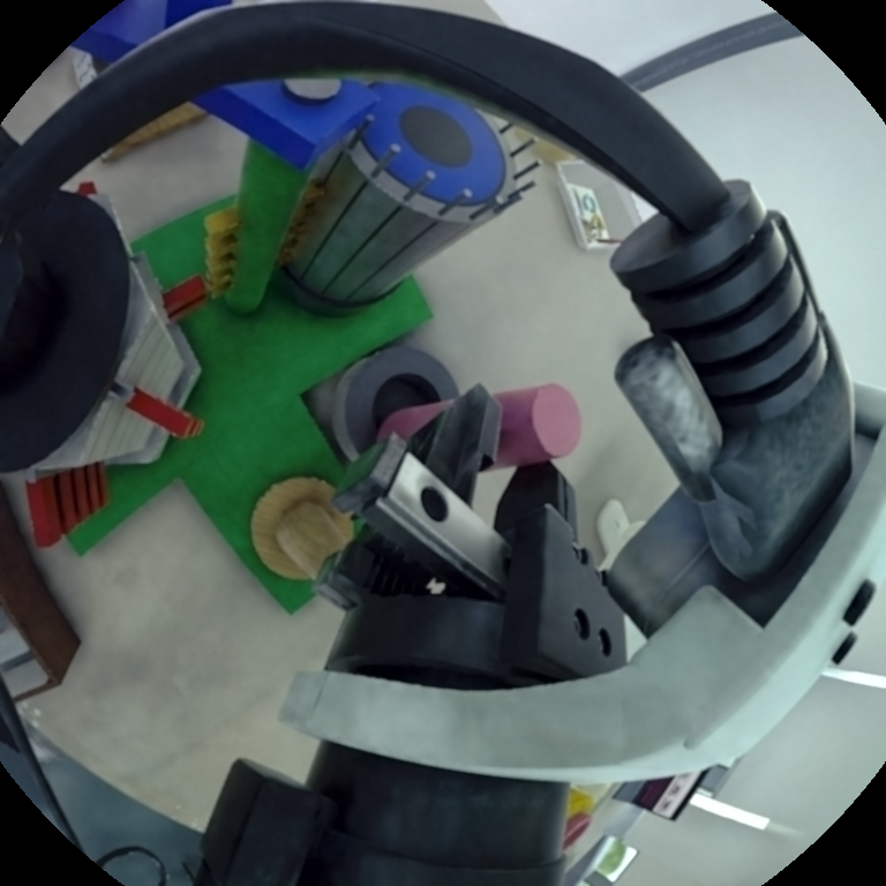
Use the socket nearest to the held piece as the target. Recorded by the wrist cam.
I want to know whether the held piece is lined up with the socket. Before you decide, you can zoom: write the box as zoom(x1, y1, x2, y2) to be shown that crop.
zoom(270, 320, 600, 650)
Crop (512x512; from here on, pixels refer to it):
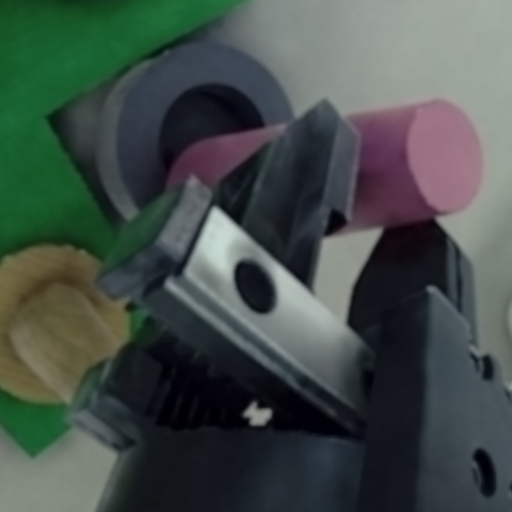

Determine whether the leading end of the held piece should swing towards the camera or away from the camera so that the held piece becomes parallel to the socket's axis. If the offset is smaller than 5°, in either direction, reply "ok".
ok

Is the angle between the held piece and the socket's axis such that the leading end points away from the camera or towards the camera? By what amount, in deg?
1.4° away

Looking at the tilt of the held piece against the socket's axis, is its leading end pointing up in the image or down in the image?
down

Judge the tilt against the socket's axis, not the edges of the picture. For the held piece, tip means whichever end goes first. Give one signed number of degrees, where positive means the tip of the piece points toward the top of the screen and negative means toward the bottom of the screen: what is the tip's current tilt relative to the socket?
-7.3
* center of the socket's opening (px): [215, 144]
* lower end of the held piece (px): [220, 197]
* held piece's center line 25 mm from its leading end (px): [256, 191]
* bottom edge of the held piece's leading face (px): [223, 257]
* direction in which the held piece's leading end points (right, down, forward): [-0.52, 0.09, 0.85]
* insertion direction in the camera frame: [-0.54, -0.04, 0.84]
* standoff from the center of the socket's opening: 7.2 mm
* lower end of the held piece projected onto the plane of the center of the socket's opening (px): [211, 196]
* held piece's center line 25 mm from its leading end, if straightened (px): [258, 201]
